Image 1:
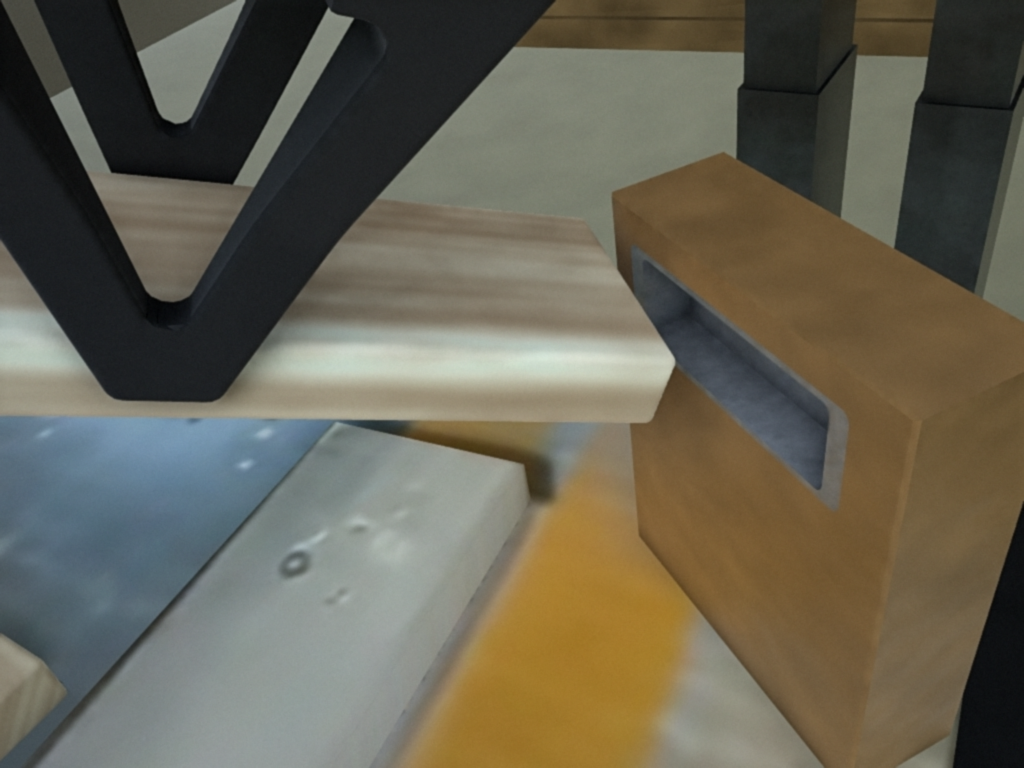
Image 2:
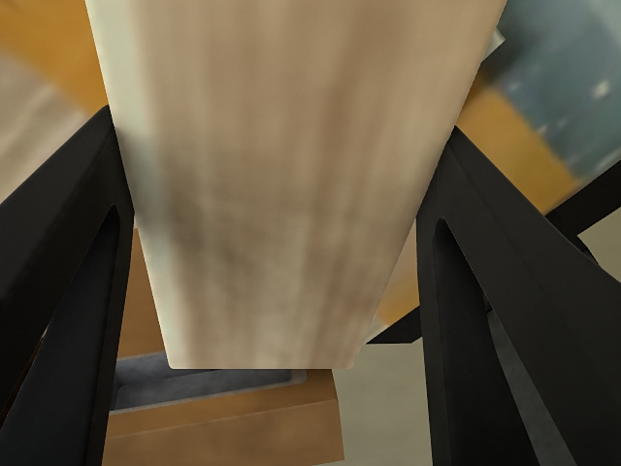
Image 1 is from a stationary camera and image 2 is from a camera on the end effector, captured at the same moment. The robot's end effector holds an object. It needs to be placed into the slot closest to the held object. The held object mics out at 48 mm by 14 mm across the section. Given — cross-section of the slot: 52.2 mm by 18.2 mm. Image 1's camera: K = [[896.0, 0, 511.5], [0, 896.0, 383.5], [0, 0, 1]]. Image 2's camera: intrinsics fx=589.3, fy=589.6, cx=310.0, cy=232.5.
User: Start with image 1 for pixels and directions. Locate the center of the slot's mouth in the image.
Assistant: (723, 364)

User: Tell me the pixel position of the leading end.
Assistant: (616, 312)

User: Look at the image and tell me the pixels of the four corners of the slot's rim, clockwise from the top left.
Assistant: (641, 256), (830, 407), (820, 494), (646, 333)

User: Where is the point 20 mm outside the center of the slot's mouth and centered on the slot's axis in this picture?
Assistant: (623, 407)

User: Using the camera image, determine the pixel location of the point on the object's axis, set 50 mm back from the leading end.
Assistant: (344, 296)

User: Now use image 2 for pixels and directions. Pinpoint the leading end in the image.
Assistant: (262, 345)

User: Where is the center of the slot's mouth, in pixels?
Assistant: (197, 371)

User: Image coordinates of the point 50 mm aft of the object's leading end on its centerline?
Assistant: (272, 240)

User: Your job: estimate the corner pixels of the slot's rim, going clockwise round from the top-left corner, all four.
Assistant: (109, 362), (286, 333), (292, 380), (98, 413)

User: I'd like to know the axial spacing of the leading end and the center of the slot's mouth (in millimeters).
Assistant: 9.6 mm

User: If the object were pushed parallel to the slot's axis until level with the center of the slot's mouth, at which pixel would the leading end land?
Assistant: (267, 370)

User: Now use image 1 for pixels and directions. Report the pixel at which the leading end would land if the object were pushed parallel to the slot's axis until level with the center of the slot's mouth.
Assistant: (661, 294)

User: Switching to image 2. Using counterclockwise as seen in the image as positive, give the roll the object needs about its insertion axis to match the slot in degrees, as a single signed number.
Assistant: 5

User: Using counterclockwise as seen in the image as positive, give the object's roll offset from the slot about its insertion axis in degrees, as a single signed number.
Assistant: -5

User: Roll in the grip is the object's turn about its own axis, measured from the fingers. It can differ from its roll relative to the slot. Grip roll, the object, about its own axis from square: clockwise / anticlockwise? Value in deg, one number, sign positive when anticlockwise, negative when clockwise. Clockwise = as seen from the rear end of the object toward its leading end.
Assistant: 1

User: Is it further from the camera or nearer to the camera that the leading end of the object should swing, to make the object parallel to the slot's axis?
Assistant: nearer

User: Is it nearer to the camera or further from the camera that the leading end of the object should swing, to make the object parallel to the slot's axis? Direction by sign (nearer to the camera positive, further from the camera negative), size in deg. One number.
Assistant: 23

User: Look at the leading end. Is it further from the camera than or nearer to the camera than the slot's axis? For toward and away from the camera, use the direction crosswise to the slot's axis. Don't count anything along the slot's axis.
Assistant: nearer

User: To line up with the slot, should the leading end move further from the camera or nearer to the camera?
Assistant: further
